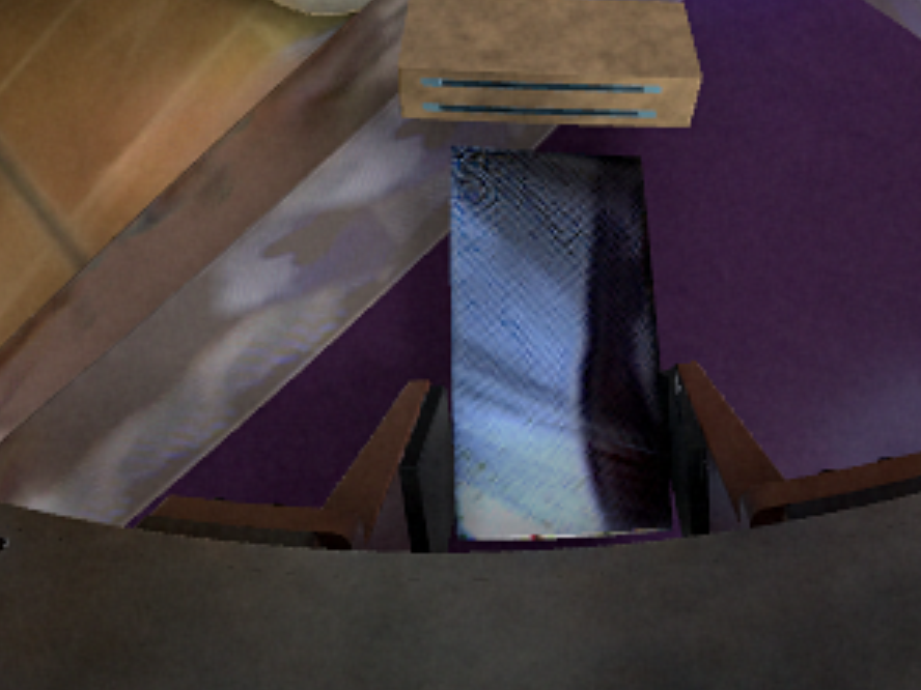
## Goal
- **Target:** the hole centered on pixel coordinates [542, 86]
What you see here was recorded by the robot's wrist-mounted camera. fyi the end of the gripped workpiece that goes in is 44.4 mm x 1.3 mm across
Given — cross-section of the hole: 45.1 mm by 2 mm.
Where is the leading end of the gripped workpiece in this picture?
(546, 150)
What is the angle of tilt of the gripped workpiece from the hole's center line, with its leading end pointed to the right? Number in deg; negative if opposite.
-1
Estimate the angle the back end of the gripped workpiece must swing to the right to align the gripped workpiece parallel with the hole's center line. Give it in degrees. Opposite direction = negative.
-1
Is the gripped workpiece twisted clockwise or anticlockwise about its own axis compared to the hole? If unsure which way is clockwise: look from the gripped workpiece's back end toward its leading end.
Clockwise
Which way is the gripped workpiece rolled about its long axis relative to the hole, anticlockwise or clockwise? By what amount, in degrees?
4° clockwise
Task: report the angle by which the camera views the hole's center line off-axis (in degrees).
43
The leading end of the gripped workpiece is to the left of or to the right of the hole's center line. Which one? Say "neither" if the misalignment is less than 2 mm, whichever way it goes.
neither
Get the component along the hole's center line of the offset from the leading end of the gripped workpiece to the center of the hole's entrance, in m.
0.0033
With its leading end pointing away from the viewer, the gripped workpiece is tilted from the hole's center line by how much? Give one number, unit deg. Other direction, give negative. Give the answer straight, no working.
-12
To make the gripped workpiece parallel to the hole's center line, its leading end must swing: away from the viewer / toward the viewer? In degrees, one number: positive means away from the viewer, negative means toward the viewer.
12
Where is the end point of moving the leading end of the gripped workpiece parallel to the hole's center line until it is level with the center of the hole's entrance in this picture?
(546, 139)
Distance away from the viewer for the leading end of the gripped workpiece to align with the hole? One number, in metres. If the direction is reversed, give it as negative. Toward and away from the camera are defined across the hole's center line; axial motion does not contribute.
-0.0170
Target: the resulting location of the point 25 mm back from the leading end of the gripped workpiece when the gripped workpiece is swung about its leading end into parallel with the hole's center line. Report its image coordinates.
(549, 236)
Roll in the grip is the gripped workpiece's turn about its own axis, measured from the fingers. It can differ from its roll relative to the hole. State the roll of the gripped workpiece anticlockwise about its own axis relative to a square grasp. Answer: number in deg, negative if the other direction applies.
-11
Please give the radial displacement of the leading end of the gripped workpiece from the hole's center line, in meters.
0.0170
